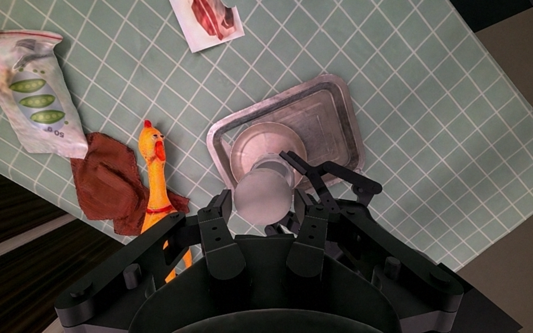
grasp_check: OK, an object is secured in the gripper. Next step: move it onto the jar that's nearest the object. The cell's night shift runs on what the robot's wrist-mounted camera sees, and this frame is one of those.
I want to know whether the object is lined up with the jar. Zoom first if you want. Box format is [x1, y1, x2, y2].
[210, 130, 310, 230]
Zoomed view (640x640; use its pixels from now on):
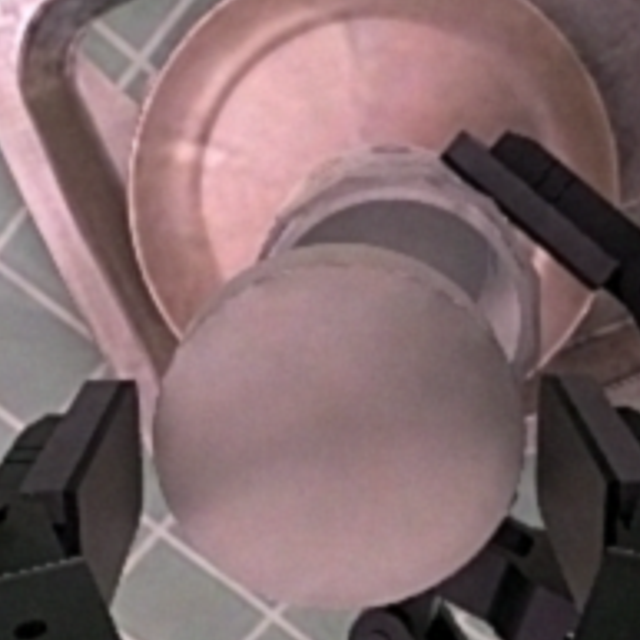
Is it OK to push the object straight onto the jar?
Not yet. Move the object 7 mm right and 9 mm to the near side. Then guide it straight on.
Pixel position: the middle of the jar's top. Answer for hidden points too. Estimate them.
(392, 324)
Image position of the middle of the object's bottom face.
(351, 419)
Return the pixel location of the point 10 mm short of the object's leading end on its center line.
(352, 447)
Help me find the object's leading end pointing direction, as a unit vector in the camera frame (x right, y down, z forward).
[-0.03, -0.24, 0.97]
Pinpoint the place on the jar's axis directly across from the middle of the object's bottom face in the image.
(396, 357)
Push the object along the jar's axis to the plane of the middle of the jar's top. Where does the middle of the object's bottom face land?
(351, 380)
